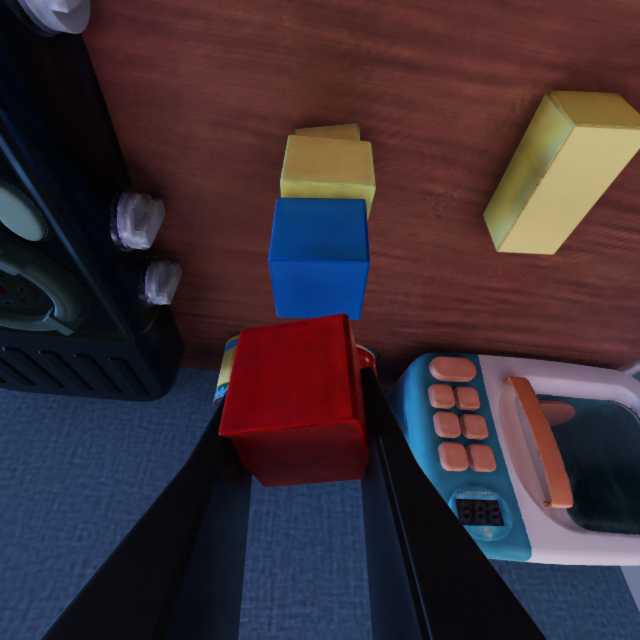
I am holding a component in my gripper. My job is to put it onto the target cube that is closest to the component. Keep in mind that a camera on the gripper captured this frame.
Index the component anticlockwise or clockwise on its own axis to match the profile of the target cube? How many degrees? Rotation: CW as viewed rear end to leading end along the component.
13° clockwise
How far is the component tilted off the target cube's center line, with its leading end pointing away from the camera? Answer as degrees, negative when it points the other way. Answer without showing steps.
10
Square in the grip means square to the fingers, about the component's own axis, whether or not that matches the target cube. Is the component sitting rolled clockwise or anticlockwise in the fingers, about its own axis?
Anticlockwise
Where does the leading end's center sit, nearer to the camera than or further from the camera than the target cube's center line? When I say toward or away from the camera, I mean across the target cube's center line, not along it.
Further
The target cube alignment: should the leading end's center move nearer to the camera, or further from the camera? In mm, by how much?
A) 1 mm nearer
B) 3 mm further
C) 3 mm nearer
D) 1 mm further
C
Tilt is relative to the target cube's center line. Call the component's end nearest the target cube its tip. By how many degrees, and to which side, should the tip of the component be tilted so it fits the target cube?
2° to the right
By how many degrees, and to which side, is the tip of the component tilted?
2° to the left
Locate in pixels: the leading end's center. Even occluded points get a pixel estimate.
[305, 356]
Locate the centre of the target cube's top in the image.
[318, 293]
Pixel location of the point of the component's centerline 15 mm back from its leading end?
[304, 402]
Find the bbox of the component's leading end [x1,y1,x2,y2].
[237, 310, 364, 391]
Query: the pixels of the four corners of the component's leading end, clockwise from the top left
[237, 329], [348, 310], [364, 379], [273, 391]
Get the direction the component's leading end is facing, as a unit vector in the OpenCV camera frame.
[0.00, -0.71, 0.71]
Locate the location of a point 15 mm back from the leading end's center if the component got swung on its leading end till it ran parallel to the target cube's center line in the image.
[302, 407]
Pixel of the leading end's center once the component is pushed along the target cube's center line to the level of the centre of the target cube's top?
[309, 299]
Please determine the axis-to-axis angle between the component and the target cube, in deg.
10
